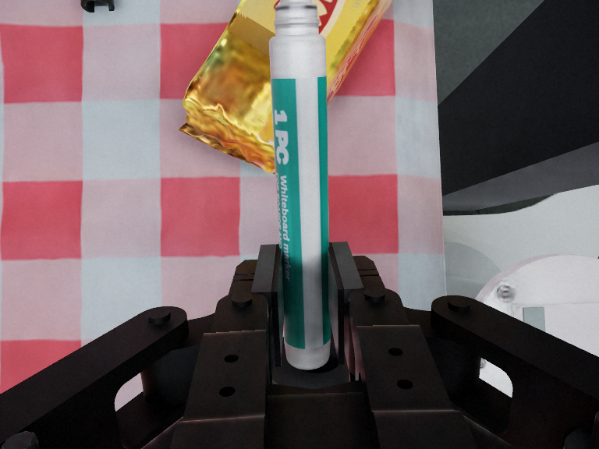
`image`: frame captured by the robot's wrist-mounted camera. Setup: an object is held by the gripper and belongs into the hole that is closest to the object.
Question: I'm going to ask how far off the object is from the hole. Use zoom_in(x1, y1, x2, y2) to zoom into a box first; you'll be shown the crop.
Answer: zoom_in(170, 160, 430, 420)
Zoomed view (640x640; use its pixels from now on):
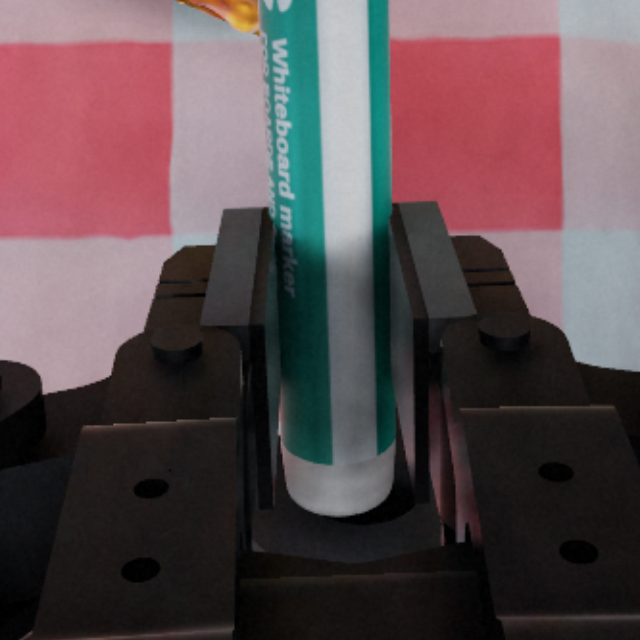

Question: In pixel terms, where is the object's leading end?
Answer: (339, 488)

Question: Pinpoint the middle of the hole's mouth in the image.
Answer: (362, 487)

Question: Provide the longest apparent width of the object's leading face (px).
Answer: 106 px

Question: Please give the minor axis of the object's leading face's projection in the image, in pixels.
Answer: 62 px

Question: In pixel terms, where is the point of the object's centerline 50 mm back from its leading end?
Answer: (328, 144)

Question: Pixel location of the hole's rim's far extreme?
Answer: (361, 453)

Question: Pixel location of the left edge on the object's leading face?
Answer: (286, 489)

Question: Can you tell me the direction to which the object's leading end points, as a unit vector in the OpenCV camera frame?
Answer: [0.03, 0.94, 0.33]

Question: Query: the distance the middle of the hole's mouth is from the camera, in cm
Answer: 17.6 cm

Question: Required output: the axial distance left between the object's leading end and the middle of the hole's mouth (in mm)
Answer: 2.2 mm

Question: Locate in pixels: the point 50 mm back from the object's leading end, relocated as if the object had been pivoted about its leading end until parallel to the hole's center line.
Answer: (333, 147)

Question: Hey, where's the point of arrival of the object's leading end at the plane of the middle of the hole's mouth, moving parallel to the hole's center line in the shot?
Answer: (340, 502)

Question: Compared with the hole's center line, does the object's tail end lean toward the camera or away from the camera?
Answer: Away

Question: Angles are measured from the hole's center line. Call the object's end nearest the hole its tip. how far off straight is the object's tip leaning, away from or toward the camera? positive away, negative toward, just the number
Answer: -2°

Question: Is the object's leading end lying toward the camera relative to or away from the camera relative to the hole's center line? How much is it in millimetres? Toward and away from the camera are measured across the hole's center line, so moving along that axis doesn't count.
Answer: Toward, 3.3 mm

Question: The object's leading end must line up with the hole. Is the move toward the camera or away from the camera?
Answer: Away

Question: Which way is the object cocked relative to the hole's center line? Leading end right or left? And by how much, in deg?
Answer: Right, 1 deg

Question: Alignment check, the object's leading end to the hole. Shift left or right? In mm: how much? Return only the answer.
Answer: Right, 3.2 mm
